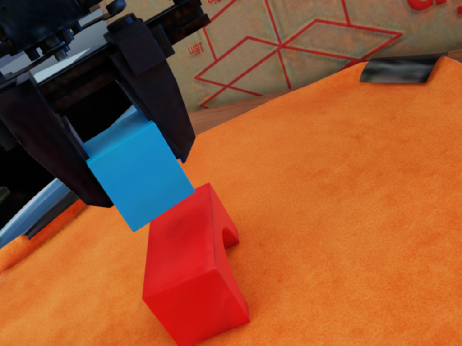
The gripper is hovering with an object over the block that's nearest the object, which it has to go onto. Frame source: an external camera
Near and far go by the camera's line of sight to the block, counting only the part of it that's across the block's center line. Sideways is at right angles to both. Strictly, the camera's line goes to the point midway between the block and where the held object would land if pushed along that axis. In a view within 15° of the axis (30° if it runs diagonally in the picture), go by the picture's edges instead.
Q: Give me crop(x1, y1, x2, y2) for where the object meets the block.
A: crop(30, 96, 280, 346)
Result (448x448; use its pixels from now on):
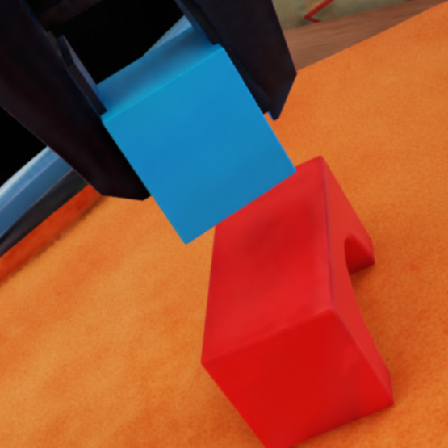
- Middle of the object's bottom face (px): (227, 186)
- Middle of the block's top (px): (266, 246)
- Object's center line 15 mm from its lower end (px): (190, 128)
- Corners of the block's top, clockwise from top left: (216, 200), (322, 152), (332, 307), (198, 363)
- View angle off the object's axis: 69°
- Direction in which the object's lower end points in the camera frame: [0.45, 0.81, 0.39]
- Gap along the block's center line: 18 mm
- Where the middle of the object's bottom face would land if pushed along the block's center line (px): (266, 246)
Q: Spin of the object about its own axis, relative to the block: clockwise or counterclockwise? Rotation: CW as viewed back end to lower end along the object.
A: Counterclockwise
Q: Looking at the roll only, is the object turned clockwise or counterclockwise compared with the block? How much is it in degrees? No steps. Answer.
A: 20° counterclockwise
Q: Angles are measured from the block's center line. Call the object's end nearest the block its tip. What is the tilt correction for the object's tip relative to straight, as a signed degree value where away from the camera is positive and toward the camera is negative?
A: +5°
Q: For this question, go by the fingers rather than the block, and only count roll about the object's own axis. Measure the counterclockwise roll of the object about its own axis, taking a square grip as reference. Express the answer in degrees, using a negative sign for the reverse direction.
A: 0
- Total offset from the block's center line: 0 mm
